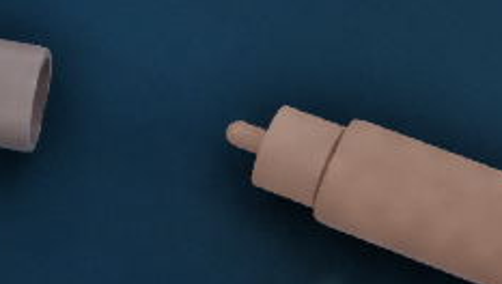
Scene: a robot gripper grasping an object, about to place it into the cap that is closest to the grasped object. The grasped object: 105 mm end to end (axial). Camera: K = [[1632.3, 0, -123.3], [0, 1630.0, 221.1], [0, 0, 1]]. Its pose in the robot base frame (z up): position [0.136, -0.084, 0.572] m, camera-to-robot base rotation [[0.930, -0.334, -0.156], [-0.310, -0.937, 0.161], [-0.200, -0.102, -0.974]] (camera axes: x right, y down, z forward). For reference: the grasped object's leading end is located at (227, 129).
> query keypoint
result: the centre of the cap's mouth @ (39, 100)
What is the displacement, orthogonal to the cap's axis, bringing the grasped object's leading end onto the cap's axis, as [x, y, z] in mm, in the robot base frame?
[-0.4, -0.7, 1.9]

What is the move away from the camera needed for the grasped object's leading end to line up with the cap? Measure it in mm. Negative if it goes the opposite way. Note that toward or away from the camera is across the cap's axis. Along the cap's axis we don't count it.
-2.0

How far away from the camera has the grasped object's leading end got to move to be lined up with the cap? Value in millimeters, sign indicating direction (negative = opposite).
-2.0

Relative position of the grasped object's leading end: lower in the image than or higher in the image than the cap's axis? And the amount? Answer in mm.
Higher, 0.5 mm

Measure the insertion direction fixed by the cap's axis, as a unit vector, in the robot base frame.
[-0.86, 0.51, 0.00]

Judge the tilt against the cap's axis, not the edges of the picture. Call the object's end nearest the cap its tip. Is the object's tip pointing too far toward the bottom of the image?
No

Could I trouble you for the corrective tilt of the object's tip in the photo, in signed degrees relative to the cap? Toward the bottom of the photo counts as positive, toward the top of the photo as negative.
+11°

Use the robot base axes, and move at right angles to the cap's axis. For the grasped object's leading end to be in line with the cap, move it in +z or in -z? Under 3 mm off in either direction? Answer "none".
none

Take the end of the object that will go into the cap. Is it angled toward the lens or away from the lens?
Away from the lens

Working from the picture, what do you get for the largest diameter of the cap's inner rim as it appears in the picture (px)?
90 px

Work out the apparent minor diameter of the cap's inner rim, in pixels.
12 px

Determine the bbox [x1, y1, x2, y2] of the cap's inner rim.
[29, 56, 49, 144]

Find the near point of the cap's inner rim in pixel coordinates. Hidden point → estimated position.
(33, 99)

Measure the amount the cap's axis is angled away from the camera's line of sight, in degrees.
82°

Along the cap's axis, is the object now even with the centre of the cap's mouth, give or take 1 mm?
No

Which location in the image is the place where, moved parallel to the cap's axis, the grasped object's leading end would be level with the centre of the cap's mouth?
(43, 96)

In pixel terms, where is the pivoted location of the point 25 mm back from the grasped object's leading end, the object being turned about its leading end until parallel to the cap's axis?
(469, 172)
